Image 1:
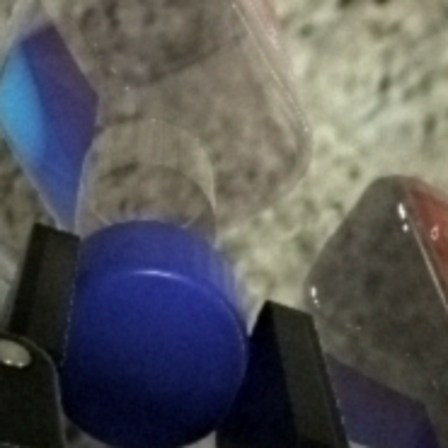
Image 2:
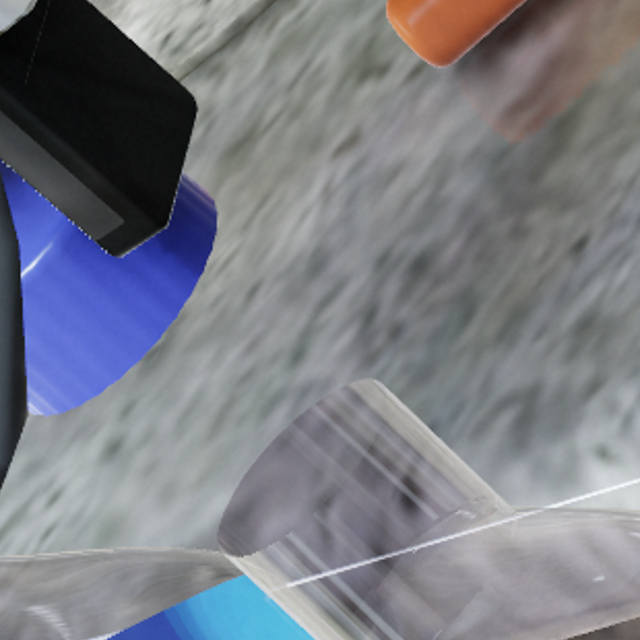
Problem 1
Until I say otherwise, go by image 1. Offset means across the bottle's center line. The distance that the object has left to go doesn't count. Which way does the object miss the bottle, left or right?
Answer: right
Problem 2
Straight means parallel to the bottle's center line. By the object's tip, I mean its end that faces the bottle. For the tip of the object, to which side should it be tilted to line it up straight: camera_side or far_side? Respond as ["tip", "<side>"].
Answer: ["tip", "camera_side"]
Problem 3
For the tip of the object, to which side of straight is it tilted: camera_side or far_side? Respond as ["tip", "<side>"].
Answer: ["tip", "far_side"]
